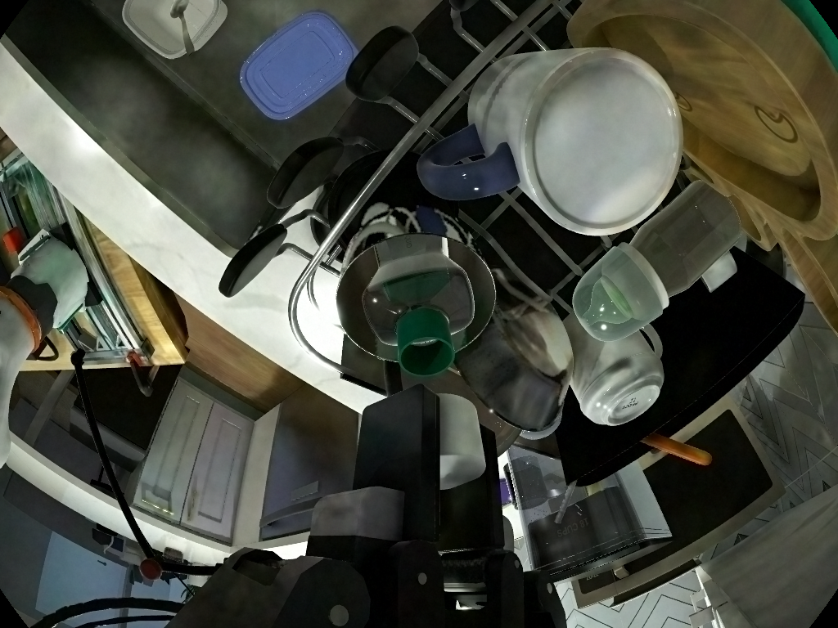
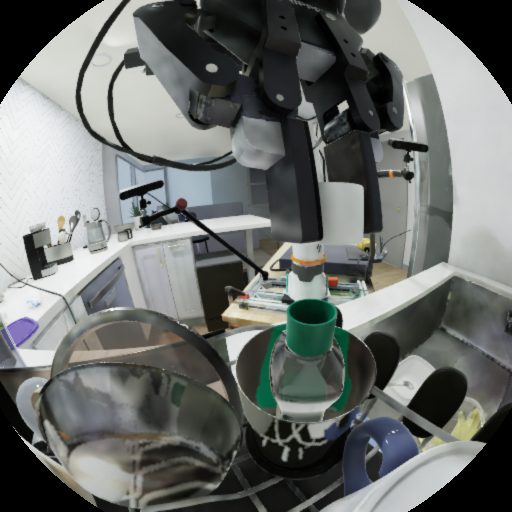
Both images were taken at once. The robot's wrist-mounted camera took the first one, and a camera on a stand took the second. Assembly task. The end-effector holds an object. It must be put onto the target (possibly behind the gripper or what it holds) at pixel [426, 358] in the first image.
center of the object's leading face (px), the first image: (436, 417)
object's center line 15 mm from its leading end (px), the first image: (440, 464)
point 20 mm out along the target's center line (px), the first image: (433, 403)
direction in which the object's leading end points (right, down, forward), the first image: [-0.04, -0.63, 0.78]
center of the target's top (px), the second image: (312, 310)
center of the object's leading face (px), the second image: (329, 238)
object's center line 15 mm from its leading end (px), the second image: (329, 194)
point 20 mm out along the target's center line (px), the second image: (314, 262)
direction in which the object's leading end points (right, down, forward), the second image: [0.04, 0.97, 0.25]
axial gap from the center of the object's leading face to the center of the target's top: 28.8 mm
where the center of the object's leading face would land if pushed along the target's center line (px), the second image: (324, 311)
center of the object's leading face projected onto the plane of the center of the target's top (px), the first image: (425, 347)
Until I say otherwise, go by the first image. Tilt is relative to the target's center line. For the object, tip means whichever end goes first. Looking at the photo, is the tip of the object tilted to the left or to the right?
To the right.
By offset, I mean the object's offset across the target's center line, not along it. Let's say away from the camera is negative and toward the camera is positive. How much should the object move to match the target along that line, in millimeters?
-5.1 mm
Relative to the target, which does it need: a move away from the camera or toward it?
away
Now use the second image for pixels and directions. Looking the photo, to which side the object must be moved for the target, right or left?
Left
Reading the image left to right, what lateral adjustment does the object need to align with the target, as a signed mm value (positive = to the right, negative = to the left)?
-5.1 mm
